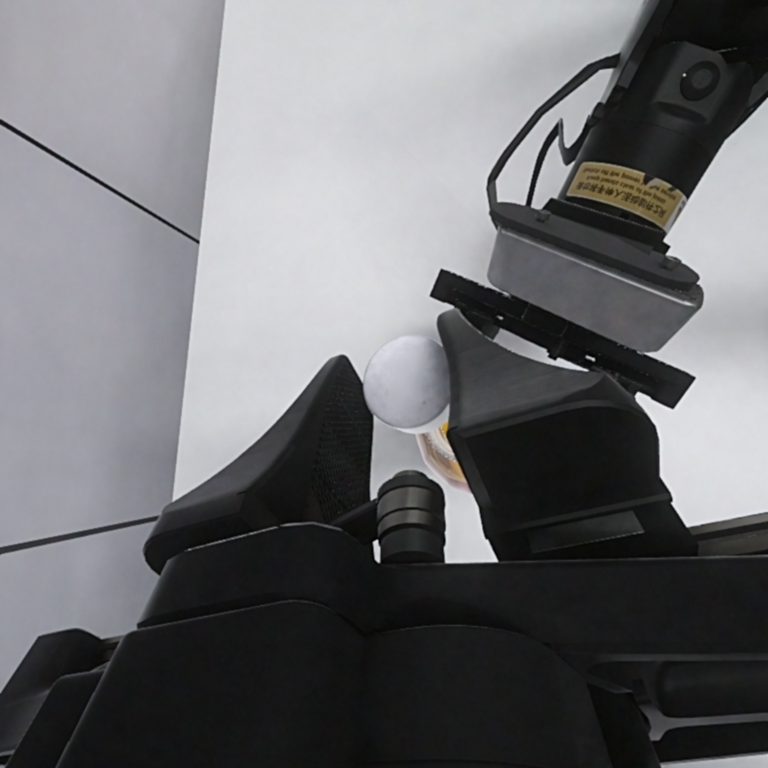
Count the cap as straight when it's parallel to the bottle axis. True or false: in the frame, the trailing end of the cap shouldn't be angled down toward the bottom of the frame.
False
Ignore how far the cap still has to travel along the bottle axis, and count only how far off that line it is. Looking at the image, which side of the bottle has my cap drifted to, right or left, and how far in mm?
Left, 12.8 mm
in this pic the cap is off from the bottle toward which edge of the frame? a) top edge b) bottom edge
a
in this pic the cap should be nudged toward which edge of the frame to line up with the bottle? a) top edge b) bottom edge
b
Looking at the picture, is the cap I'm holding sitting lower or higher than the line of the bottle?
higher
